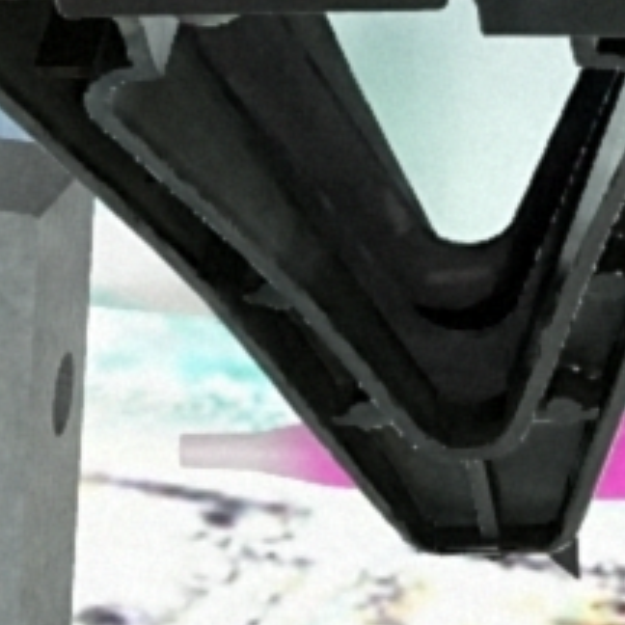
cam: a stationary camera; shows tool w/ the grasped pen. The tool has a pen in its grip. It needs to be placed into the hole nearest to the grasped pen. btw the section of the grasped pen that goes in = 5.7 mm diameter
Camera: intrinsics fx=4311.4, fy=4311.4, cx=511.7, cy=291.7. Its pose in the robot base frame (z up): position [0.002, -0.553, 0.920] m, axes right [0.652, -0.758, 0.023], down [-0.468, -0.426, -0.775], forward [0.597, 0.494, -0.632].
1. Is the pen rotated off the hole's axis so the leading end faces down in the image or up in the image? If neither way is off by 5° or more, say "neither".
down
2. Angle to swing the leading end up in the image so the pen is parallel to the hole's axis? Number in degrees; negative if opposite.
7
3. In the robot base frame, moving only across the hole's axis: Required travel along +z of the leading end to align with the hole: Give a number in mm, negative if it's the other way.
4.3
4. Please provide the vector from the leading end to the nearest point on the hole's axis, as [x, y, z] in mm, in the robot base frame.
[0.1, 0.1, 4.3]
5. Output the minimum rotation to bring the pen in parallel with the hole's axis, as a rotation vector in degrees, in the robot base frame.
[5, 3, -3]
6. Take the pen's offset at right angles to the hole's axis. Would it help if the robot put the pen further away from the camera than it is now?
No
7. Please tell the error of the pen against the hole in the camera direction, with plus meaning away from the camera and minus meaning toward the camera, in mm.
+2.8 mm
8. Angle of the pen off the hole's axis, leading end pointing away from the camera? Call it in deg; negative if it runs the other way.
2
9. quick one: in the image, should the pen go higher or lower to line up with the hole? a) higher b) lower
a
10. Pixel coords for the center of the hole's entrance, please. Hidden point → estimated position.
(63, 394)
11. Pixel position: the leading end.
(181, 450)
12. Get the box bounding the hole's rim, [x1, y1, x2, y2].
[52, 351, 74, 437]
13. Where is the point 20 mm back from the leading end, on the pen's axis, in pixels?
(424, 453)
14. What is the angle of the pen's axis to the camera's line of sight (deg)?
77
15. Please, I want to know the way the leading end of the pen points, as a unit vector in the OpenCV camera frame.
[-0.99, 0.00, 0.15]
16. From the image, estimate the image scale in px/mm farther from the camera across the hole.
2.6
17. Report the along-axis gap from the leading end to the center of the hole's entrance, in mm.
9.7
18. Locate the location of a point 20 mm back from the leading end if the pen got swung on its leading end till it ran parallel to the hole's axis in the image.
(424, 482)
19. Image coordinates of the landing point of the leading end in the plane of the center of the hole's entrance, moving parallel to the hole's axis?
(65, 435)
